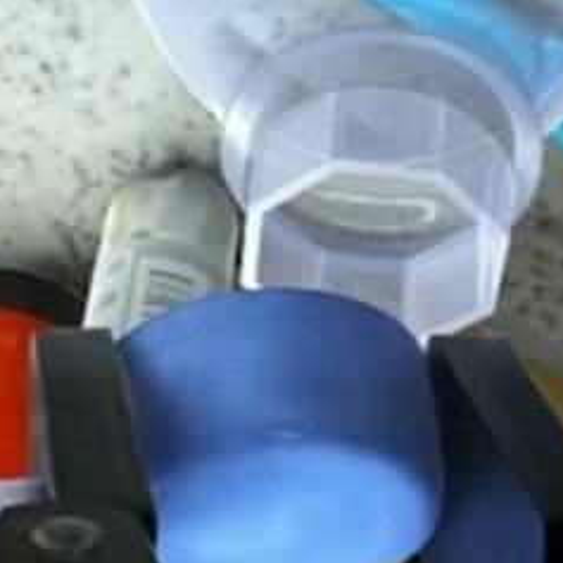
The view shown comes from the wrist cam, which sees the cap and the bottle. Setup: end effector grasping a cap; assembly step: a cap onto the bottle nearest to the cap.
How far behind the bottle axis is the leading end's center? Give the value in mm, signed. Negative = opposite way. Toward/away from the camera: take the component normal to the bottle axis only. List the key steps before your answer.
Leading end at (257, 388), bottle at (371, 261)
Gap along the axis ≈ 13.5 mm
Pushed straight on, it lands at (269, 289)
Its miss has a component of 38.0 px away from the viewer
Scale that way ≈ 7.23 px/mm
Offset = 38.0 / 7.23 = 5.3 mm
Final answer: +5.3
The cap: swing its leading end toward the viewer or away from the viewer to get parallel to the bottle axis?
Away
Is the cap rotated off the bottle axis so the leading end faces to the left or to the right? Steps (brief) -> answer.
Leading end at (257, 388)
10 mm back along its center line: (268, 478)
If it were straight, that would be at (247, 468)
The difference has a component of 21.3 px to the right
At about 11.04 px/mm, that's 21.3 / 11.04 = 1.9 mm
Its rear end leans asin(1.9 / 10) = 11° that way, so its leading end points to the left
Final answer: Left
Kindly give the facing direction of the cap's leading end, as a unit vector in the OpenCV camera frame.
[0.00, -0.75, 0.66]
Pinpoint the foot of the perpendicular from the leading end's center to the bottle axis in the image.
(365, 361)
